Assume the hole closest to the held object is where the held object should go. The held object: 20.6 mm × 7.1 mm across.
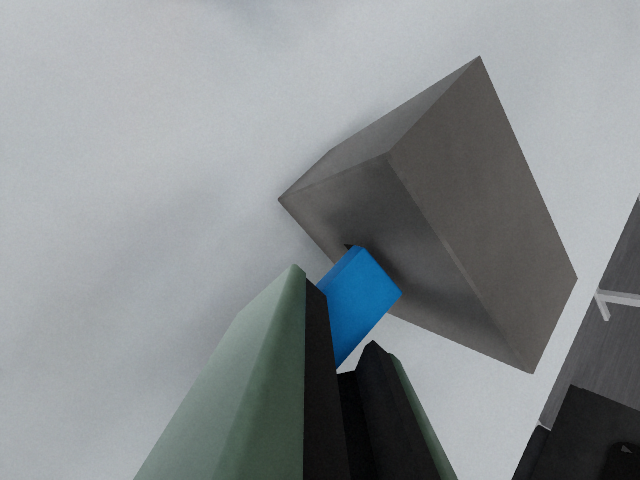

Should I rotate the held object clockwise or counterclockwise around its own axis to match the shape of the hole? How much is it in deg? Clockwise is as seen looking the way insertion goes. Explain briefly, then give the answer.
Across its leading end, its midline runs from [359, 245] to [397, 290]
Matched to the hole, that would run from [359, 245] to [396, 289]
So it's rolled about 2° counterclockwise
=> 2° clockwise
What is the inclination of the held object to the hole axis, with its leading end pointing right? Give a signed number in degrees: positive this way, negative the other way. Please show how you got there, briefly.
Leading end at [378, 268]
20 mm back along its center line: [334, 316]
If it were straight, that would be at [338, 319]
The difference has a component of 4.6 px left
At about 3.53 px/mm, that's 4.6 / 3.53 = 1.3 mm
Its back end leans asin(1.3 / 20) = 4° that way, so its leading end points right
=> 4
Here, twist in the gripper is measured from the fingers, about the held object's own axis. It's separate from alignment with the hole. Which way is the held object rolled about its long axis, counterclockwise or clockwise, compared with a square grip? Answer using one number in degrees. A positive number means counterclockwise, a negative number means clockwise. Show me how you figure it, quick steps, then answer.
Across its leading end, its midline runs from [359, 245] to [397, 290]
Square in the fingers, that would run from [358, 245] to [397, 290]
So it's rolled about 2° clockwise
=> -2
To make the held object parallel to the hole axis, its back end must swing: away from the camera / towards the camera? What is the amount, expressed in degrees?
7° towards
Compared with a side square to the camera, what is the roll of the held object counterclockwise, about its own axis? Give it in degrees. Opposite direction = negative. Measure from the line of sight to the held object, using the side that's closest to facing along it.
-31
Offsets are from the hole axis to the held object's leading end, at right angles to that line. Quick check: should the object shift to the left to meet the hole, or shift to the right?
It should shift to the left.
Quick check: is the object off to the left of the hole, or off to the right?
It's off to the right.
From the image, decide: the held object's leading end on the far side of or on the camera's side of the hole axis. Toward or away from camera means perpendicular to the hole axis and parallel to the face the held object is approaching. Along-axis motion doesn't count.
Camera's side
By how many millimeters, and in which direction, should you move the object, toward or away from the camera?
14.7 mm away from the camera
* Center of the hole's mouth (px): [366, 265]
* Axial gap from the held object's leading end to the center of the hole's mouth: 3.5 mm
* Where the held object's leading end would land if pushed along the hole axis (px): [385, 260]
